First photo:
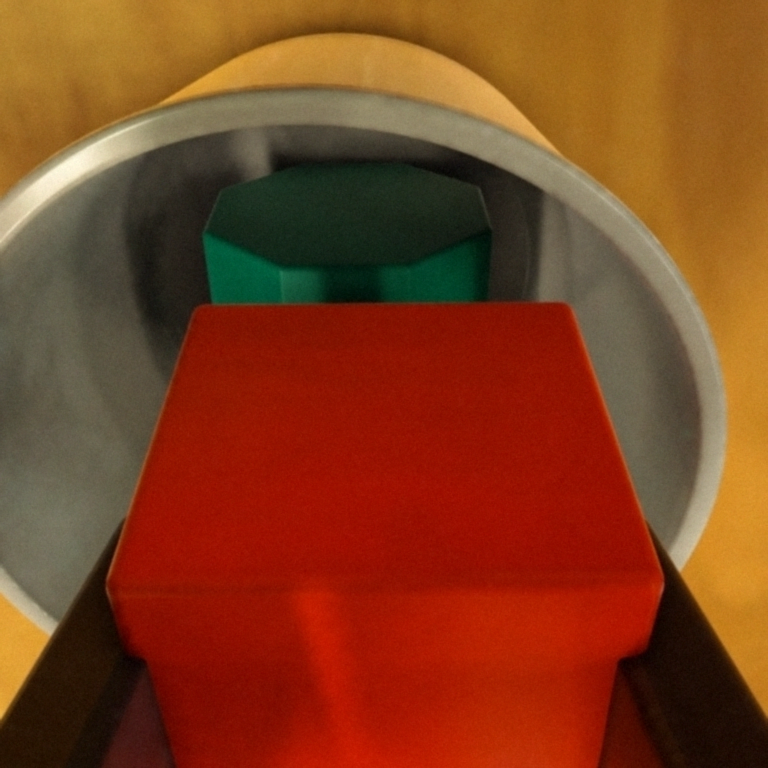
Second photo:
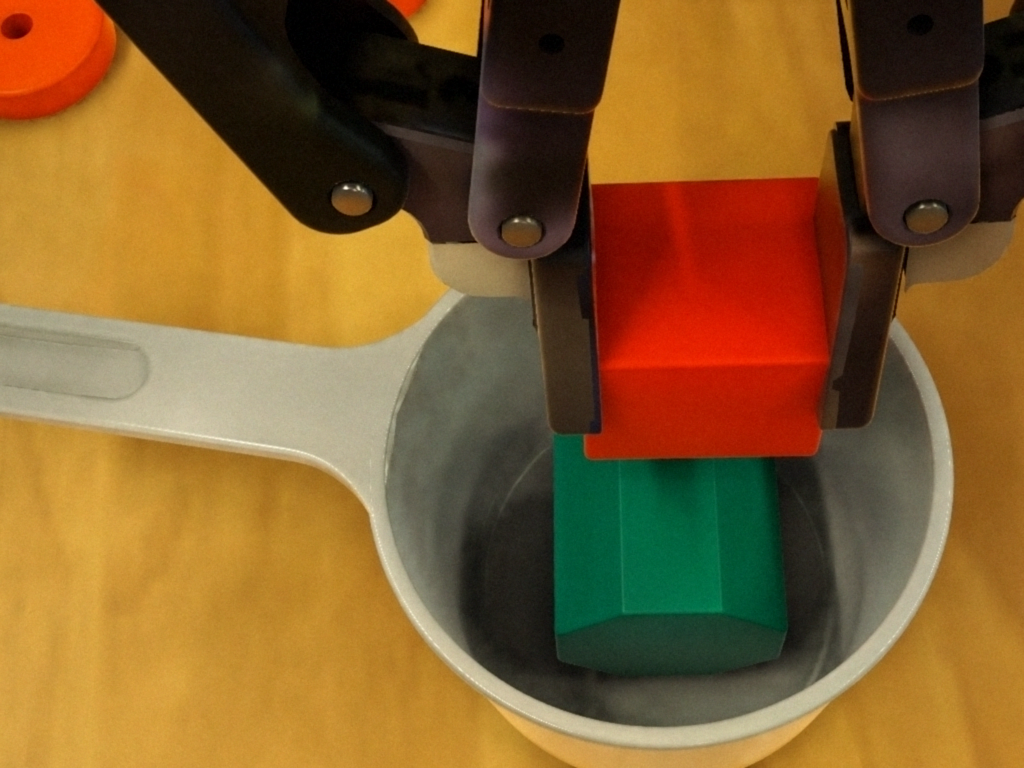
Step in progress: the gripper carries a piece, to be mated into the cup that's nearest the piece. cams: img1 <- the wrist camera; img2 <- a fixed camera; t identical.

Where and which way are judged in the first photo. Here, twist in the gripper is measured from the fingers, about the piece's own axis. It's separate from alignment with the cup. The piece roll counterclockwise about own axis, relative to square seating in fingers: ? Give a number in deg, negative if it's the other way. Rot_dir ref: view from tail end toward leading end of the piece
0
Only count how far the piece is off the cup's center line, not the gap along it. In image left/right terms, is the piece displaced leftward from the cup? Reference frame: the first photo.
No
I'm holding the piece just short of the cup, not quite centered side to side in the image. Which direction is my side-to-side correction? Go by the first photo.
Leftward.
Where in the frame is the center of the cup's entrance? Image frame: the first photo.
(323, 496)
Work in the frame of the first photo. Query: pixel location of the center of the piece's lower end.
(383, 423)
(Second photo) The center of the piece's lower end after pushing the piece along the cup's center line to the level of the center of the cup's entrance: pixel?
(696, 381)
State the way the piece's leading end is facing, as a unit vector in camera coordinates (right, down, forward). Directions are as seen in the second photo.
[0.07, 0.43, 0.90]
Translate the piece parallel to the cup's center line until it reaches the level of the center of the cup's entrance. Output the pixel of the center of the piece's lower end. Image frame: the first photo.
(383, 407)
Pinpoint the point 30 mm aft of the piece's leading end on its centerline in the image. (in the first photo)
(385, 684)
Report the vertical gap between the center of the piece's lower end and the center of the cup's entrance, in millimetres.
2.6 mm
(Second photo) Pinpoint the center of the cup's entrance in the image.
(654, 454)
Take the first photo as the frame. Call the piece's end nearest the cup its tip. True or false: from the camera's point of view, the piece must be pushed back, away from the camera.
True
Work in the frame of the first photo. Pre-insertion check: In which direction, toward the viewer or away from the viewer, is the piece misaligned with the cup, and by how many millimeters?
Toward the viewer, 12.4 mm
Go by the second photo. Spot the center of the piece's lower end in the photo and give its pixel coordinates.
(697, 373)
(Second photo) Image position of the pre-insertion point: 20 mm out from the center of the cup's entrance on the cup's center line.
(654, 397)
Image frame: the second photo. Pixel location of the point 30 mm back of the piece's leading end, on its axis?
(705, 275)
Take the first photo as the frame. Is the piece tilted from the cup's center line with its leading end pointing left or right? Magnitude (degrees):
Left, 1°
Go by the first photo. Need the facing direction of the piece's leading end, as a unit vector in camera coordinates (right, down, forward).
[0.00, -0.56, 0.83]
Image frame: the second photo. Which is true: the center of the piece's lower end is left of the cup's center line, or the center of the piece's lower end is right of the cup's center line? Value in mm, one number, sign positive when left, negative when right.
-6.1
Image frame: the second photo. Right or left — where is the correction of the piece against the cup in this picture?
Left
